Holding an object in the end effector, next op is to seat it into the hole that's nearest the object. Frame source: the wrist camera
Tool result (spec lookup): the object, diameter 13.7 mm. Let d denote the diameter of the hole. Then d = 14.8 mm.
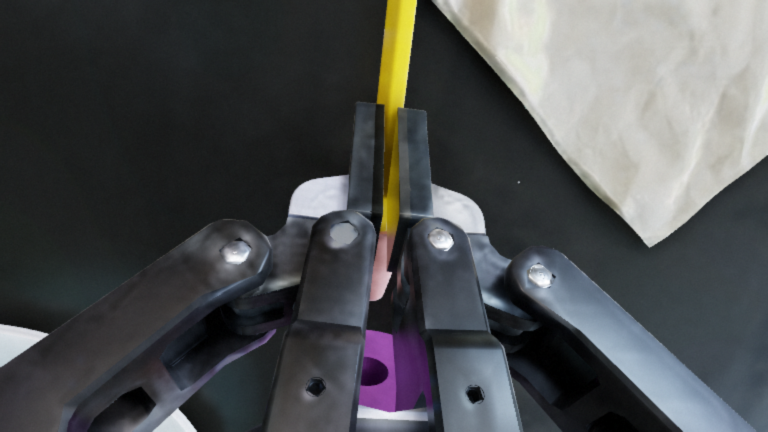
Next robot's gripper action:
Shift the object 2 mm right. Then guide it straight in.

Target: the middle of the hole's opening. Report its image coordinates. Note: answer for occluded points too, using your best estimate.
(365, 370)

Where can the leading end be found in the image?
(368, 297)

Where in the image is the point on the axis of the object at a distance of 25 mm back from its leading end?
(377, 217)

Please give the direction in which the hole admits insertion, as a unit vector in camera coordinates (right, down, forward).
[-0.11, 0.95, 0.28]

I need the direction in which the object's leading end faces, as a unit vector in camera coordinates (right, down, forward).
[-0.11, 0.95, 0.30]

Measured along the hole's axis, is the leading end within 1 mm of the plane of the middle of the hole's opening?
no

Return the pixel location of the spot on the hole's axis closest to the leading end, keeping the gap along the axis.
(373, 298)

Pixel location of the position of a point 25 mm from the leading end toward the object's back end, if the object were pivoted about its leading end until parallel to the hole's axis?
(377, 217)

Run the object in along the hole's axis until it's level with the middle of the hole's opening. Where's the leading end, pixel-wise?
(359, 369)
